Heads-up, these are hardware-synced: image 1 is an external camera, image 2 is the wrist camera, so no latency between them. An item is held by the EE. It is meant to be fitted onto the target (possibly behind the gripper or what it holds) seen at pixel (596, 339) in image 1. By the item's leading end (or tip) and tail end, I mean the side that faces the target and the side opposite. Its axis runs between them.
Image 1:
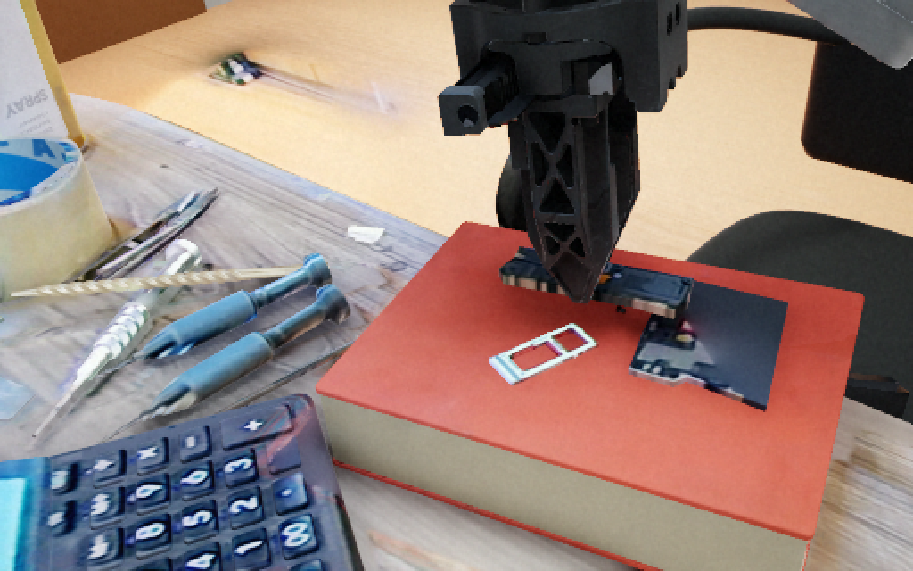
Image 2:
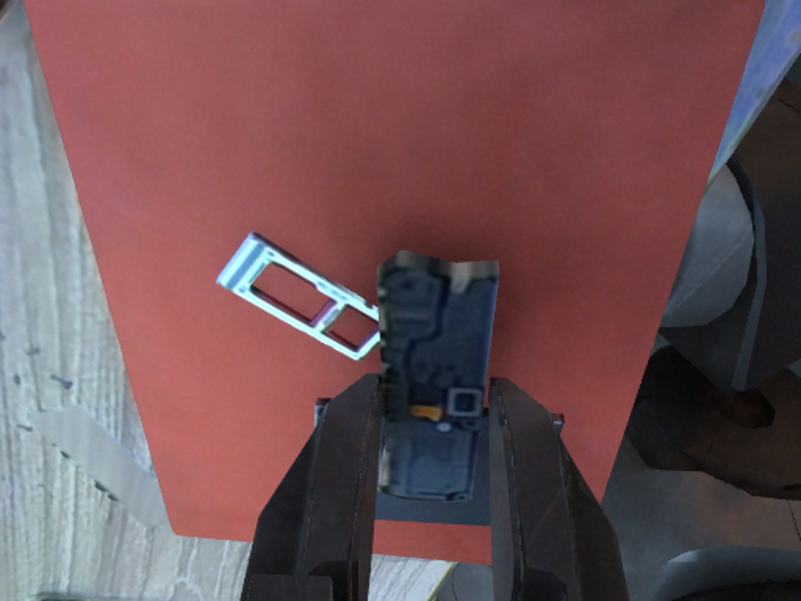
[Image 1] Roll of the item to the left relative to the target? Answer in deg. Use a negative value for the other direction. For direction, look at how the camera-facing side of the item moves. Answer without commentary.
-1.1
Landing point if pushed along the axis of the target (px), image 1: [593, 316]
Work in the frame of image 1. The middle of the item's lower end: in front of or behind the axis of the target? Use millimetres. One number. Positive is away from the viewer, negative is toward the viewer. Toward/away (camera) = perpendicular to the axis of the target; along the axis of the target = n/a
13.1
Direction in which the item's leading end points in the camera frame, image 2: [0.05, -0.64, 0.76]
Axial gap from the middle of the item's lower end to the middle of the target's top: 14.1 mm
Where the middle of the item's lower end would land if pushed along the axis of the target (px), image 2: [433, 339]
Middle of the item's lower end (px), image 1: [593, 284]
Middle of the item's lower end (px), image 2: [430, 387]
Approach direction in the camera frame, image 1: [0.08, 0.81, 0.58]
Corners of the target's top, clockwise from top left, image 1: [462, 218], [865, 292], [820, 540], [311, 388]
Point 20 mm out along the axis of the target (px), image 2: [366, 422]
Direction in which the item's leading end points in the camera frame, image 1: [0.07, 0.82, 0.56]
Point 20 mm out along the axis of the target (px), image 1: [597, 293]
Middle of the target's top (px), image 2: [376, 352]
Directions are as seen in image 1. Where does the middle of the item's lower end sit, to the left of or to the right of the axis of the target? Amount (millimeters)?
Left, 1.2 mm
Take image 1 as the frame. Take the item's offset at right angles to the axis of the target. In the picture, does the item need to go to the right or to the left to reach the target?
It needs to go to the right.
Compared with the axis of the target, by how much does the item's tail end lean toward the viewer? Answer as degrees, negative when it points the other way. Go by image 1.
-1.3
